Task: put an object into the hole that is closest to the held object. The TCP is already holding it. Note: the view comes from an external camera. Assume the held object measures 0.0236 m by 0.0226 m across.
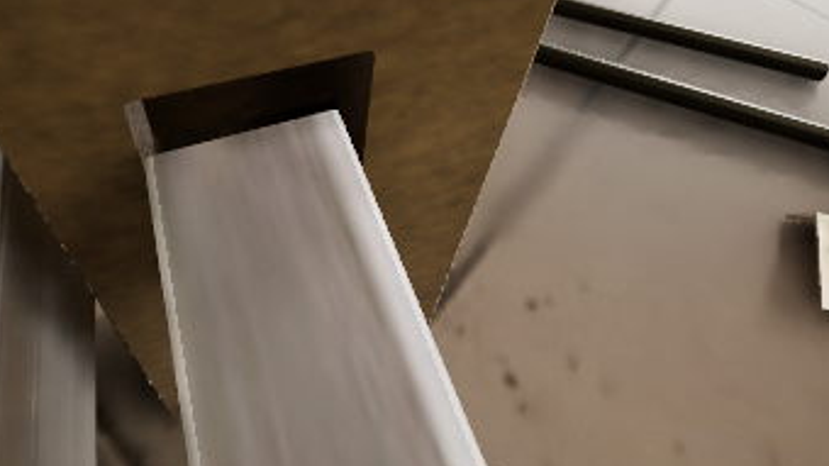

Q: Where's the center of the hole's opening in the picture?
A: (261, 143)
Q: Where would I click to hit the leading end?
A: (249, 181)
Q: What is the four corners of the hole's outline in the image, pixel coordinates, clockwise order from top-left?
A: (121, 103), (375, 49), (361, 172), (163, 223)
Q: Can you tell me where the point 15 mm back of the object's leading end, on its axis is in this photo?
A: (280, 293)
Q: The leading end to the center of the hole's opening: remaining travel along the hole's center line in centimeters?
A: 0.18 cm
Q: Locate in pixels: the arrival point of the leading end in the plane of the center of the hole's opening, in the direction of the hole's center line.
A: (247, 169)
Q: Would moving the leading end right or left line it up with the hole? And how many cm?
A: 0.25 cm right
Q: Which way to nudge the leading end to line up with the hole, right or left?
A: Right
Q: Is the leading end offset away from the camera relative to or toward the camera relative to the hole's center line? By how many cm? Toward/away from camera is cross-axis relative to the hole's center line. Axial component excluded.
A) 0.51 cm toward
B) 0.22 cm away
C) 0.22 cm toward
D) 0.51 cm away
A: D
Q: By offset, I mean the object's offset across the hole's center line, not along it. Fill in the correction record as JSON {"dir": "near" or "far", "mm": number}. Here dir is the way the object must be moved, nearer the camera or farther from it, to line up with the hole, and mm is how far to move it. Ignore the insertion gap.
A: {"dir": "near", "mm": 5.1}
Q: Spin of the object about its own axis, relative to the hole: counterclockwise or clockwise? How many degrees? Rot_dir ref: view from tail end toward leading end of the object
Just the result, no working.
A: 1 degree clockwise
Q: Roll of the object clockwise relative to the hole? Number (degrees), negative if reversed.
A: +1
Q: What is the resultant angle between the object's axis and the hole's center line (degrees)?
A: 2
